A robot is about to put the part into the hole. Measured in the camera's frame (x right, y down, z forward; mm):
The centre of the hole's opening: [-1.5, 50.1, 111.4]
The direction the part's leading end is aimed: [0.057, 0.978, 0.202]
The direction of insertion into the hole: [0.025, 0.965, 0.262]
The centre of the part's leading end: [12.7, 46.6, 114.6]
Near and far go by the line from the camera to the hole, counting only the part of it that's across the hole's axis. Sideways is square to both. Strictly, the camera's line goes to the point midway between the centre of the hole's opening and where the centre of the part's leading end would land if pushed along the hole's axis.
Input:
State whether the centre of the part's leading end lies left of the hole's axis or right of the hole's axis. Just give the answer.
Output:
right
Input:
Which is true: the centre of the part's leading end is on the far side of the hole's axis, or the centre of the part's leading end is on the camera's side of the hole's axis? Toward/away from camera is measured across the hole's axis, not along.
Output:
far side
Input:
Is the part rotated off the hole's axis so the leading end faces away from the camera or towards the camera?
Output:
towards
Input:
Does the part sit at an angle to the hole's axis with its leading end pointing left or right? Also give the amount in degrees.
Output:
right, 2.0°
